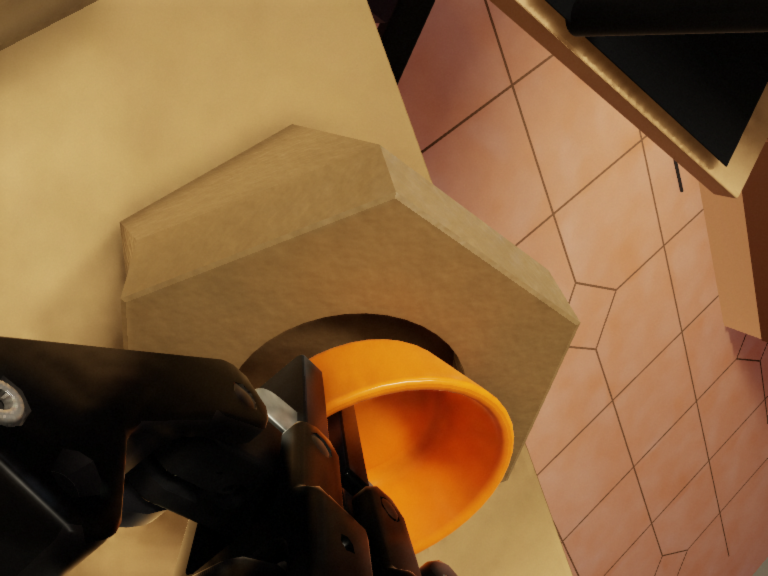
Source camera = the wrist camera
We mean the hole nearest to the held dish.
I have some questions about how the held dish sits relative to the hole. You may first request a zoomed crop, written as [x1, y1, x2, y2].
[140, 116, 600, 576]
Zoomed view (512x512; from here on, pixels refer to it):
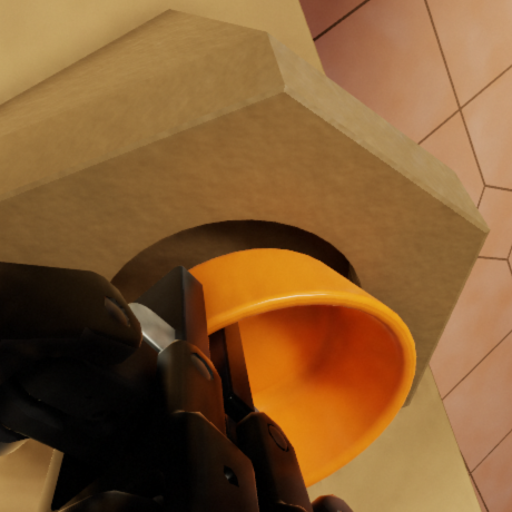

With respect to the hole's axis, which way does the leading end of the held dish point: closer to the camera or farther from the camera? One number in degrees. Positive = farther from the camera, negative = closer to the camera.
-0.9

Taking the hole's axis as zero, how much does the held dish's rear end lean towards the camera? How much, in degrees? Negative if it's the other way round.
-0.9

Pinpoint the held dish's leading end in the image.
(236, 333)

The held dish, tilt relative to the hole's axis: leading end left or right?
left

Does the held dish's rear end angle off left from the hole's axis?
no

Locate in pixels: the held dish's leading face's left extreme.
(124, 367)

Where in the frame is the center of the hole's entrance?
(232, 324)

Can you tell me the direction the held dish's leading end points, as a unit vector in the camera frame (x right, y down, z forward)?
[-0.33, -0.57, 0.75]

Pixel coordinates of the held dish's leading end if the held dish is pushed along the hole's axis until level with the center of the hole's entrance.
(234, 316)

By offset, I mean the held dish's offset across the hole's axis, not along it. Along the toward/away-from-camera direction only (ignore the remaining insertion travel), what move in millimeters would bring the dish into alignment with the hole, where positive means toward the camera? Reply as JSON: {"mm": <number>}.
{"mm": -3.1}
